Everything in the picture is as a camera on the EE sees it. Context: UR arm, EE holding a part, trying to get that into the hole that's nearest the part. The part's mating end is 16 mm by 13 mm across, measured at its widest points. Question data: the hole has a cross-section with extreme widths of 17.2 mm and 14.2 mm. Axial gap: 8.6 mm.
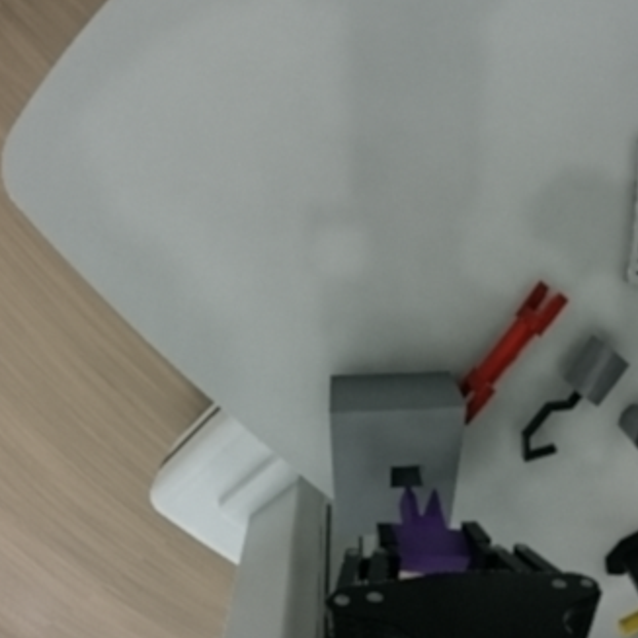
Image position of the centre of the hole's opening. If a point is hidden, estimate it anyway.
(407, 476)

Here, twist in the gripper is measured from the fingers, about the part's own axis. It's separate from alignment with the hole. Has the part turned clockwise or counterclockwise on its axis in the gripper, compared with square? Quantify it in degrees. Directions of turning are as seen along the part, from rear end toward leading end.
clockwise, 9 deg

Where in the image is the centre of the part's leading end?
(417, 496)

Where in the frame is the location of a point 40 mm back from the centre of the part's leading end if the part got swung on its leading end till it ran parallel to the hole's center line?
(430, 557)

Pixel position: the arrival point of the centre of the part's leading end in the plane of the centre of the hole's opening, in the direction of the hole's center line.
(415, 485)

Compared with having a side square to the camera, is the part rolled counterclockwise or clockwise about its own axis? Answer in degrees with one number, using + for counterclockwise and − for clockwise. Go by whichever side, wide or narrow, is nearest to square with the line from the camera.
-26

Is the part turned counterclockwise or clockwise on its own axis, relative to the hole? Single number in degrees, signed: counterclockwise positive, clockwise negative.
-13

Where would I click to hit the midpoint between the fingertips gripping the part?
(426, 542)

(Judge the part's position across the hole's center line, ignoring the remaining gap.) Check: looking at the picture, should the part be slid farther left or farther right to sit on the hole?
Farther left

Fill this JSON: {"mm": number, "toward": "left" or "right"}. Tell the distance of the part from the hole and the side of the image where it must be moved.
{"mm": 2.9, "toward": "left"}

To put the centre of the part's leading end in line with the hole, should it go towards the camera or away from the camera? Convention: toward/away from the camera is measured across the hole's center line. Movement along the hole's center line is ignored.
towards

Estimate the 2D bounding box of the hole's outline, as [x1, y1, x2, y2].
[389, 464, 425, 488]

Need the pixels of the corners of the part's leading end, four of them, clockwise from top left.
(405, 484), (437, 488), (428, 507), (398, 504)

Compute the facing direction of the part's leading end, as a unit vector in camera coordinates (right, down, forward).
[0.00, -0.38, 0.93]

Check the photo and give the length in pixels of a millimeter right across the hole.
2.0

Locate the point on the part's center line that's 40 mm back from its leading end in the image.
(430, 557)
